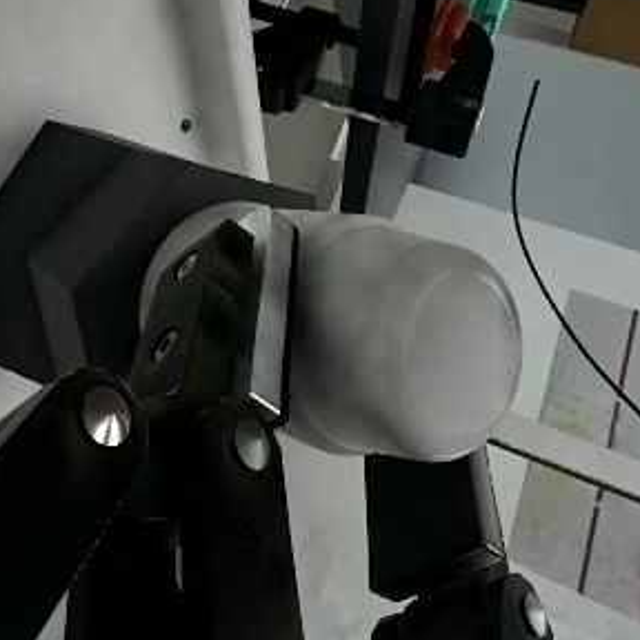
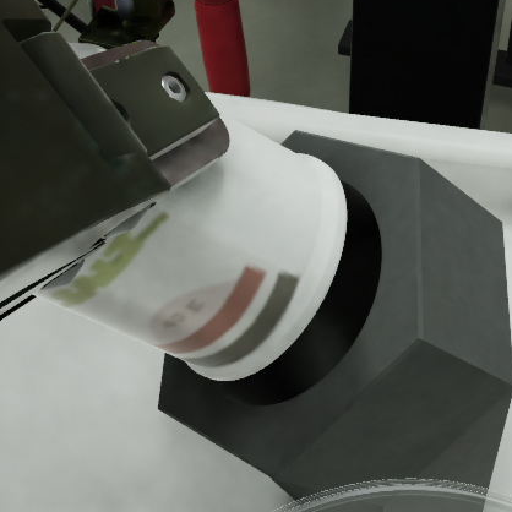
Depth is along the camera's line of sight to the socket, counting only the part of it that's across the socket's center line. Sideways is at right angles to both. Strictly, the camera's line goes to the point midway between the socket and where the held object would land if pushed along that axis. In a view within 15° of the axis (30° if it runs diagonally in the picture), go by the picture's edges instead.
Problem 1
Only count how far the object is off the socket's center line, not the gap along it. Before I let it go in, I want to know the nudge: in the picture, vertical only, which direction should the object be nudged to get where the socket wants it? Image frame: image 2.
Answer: Down
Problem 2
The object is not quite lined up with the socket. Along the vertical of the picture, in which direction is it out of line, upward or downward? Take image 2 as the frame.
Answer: Upward
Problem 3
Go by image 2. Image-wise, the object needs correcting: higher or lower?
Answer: Lower
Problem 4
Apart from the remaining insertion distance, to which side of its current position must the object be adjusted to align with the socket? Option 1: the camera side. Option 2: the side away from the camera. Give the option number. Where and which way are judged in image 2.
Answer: 1
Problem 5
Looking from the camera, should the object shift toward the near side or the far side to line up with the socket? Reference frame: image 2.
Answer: Near side
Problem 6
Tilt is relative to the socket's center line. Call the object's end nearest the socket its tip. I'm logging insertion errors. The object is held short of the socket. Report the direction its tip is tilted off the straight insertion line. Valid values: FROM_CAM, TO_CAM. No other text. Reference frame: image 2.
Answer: TO_CAM
